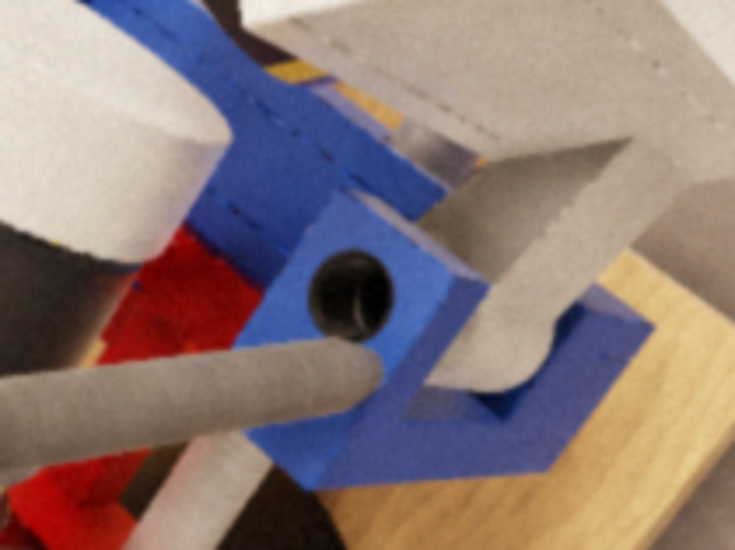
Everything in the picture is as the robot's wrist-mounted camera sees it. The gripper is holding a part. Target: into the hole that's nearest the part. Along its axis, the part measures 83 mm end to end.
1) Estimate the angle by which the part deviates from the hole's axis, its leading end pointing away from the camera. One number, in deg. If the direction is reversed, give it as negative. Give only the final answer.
-11
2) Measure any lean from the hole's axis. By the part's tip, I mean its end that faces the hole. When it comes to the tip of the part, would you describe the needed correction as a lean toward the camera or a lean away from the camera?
Away
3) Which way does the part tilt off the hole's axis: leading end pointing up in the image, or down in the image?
up
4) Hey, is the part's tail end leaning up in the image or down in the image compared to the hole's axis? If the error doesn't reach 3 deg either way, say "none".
down
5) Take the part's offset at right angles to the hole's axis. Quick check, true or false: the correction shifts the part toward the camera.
False
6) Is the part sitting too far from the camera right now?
No
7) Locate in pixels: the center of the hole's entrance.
(350, 297)
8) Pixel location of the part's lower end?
(368, 369)
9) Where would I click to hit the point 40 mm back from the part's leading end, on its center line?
(50, 418)
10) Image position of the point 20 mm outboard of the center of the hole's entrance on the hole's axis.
(248, 280)
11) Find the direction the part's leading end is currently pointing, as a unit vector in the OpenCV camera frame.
[0.66, -0.10, 0.75]
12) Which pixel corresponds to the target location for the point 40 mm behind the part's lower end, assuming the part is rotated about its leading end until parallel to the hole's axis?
(129, 353)
